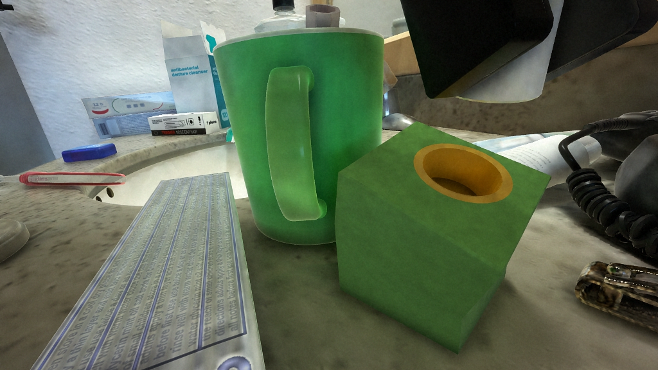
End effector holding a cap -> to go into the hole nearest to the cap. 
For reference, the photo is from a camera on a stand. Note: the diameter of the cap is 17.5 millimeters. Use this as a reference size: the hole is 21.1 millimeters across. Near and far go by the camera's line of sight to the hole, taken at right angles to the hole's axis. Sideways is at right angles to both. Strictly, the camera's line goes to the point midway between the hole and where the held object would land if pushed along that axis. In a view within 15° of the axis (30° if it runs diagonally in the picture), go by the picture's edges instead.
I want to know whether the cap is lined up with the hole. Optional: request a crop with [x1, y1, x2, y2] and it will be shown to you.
[400, 30, 600, 230]
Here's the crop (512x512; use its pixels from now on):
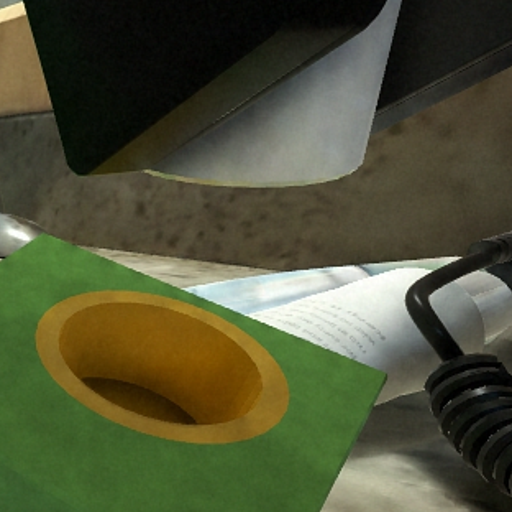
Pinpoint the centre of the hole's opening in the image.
(157, 357)
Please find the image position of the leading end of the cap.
(233, 161)
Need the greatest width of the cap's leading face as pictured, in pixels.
237 px
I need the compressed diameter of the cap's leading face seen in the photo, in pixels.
49 px
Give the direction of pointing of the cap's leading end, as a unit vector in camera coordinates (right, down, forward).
[0.06, 0.85, 0.52]
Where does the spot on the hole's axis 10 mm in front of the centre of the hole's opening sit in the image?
(194, 277)
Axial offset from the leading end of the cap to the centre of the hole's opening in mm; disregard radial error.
22.6 mm
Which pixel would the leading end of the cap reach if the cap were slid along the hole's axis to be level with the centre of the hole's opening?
(139, 369)
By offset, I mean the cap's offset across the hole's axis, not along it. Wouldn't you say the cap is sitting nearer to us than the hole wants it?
Yes
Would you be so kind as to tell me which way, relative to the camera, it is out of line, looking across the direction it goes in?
Toward the camera
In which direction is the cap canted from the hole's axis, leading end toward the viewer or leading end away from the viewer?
toward
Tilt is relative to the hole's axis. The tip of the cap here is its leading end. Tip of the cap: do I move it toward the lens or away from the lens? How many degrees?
Away from the lens, 6°
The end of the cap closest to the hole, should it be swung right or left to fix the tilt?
It should be swung left.
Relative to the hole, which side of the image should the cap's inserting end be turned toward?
Left
